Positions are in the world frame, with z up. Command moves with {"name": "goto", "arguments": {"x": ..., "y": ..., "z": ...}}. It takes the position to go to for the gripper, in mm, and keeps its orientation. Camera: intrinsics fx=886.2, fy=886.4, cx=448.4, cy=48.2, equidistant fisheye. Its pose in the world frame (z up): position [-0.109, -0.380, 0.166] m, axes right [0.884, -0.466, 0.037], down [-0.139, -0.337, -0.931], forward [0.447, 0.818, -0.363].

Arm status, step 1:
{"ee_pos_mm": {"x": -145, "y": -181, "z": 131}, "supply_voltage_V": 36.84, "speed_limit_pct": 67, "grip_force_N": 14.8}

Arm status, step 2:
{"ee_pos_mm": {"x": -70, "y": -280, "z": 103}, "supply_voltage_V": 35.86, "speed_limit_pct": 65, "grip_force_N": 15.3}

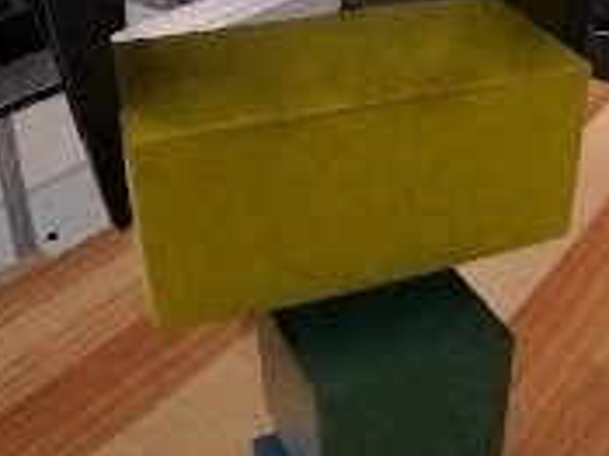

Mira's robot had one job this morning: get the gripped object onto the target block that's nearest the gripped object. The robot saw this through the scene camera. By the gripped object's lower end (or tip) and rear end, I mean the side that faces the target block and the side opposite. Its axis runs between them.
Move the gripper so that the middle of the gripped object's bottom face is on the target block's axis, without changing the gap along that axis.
{"name": "goto", "arguments": {"x": -69, "y": -290, "z": 103}}
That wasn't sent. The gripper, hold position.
{"name": "goto", "arguments": {"x": -70, "y": -280, "z": 103}}
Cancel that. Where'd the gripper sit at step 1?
{"x": -145, "y": -181, "z": 131}
